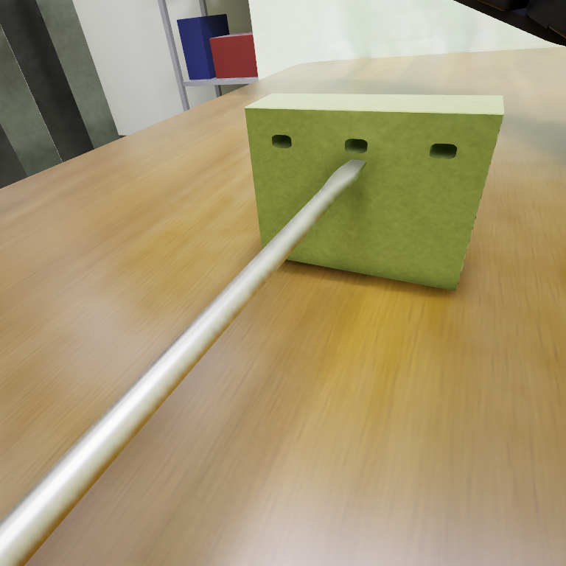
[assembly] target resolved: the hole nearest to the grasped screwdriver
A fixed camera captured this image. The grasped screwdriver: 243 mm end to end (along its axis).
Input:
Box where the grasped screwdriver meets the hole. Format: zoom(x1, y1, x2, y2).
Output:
zoom(310, 110, 410, 210)
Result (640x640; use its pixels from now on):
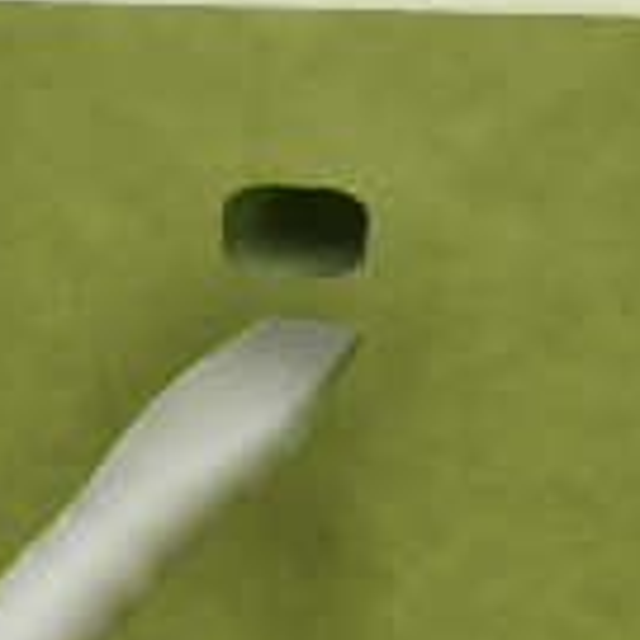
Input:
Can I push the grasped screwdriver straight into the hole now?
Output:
Not yet. Tilt the grasped screwdriver's tail end 4 deg to the right, pivoting on its leading end. Move the grasped screwdriver 2.5 mm to the left and 2.8 mm toward the top of the picture. Then push it straight in.
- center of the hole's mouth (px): [293, 231]
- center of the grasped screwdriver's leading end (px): [314, 329]
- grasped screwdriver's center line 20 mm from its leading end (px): [157, 499]
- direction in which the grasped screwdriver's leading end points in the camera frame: [0.46, -0.57, 0.68]
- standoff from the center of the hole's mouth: 4.6 mm
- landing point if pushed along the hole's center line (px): [338, 296]
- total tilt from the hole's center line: 4 deg
